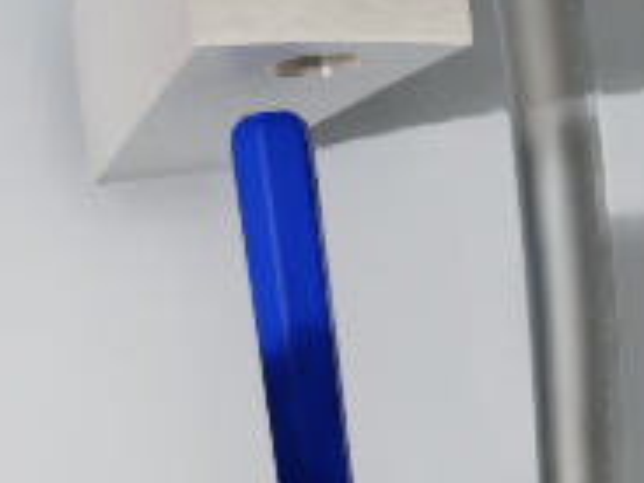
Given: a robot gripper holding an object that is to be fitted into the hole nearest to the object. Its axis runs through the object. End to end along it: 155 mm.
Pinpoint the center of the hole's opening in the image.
(316, 65)

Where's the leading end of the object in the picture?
(267, 112)

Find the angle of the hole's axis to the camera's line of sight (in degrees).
77

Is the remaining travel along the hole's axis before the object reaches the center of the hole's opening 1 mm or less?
no

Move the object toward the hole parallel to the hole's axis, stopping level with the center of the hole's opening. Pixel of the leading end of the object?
(262, 71)

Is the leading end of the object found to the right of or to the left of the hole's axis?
left

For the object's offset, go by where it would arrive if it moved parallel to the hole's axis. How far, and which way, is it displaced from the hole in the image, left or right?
4.2 mm left

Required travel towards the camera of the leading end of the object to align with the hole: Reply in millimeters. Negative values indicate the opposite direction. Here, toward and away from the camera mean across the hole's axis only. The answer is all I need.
-0.1

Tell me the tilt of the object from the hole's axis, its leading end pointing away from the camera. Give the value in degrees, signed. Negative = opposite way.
-5

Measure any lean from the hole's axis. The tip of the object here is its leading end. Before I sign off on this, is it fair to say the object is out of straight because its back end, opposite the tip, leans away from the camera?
Yes
